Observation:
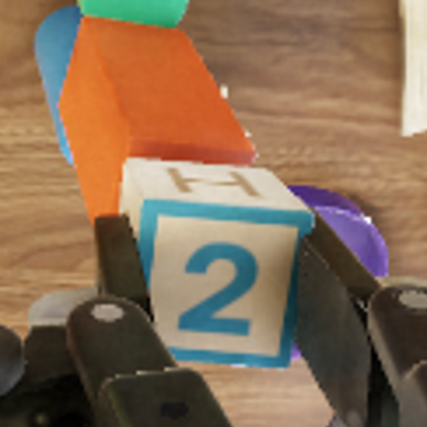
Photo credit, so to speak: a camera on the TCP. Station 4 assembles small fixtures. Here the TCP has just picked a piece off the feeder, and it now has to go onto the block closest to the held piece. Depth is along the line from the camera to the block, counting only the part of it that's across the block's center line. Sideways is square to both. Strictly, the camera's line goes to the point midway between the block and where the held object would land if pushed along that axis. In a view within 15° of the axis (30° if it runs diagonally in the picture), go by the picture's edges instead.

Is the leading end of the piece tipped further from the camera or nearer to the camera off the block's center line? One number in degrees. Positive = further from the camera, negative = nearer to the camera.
22.4
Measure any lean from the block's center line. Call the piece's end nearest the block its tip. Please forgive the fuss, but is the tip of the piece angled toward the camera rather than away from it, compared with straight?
No
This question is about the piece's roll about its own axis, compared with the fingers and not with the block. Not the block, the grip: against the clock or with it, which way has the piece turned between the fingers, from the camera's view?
with
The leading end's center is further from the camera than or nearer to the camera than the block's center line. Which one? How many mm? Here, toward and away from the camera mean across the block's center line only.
1 mm further
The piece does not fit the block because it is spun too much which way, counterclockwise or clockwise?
counterclockwise
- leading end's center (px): x=188, y=231
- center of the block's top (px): x=175, y=198
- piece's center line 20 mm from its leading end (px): x=206, y=265
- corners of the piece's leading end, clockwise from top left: x=124, y=156, x=270, y=167, x=249, y=304, x=109, y=292
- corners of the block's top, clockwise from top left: x=131, y=135, x=260, y=152, x=214, y=255, x=93, y=243
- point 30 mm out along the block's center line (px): x=215, y=293
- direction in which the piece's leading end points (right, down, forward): [0.02, -0.23, 0.97]
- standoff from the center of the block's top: 11 mm
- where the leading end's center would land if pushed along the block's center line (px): x=175, y=200
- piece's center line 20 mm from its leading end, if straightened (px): x=216, y=298
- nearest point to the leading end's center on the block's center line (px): x=188, y=229
